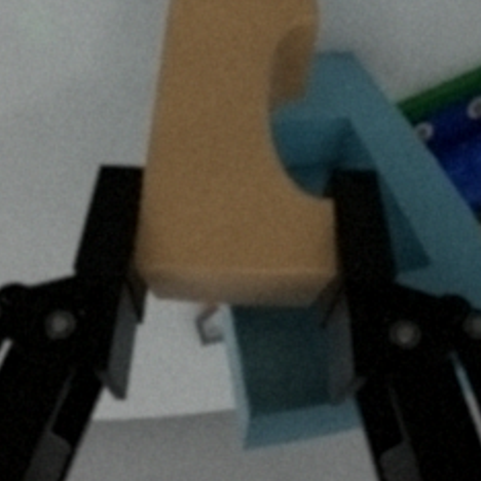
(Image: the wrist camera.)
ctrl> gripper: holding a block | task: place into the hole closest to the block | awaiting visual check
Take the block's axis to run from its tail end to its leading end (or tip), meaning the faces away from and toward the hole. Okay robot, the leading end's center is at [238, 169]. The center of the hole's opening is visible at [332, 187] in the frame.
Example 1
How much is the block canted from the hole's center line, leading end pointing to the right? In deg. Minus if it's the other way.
-3.3
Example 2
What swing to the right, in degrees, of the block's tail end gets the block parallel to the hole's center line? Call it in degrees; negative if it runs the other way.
-3.3
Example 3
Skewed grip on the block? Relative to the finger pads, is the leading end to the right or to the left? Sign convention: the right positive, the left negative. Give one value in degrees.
0.1
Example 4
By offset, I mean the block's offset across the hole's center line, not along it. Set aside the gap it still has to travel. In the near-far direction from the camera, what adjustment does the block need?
Move it farther from the camera.
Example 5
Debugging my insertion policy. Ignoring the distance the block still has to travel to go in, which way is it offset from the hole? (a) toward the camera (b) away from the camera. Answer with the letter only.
a
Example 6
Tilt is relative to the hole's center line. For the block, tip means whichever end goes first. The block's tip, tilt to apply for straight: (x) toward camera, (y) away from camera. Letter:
x
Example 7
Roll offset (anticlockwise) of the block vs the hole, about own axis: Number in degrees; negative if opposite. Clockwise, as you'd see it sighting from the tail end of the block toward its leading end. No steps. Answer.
-11.1
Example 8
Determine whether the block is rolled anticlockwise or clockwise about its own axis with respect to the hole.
Clockwise
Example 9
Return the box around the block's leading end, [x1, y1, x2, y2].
[156, 58, 307, 306]
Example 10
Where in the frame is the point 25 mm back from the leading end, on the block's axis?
[240, 107]
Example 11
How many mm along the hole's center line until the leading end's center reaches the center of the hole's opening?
15.6 mm
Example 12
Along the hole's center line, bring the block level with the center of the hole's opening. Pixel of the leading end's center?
[236, 219]
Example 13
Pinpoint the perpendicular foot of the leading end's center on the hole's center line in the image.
[342, 139]
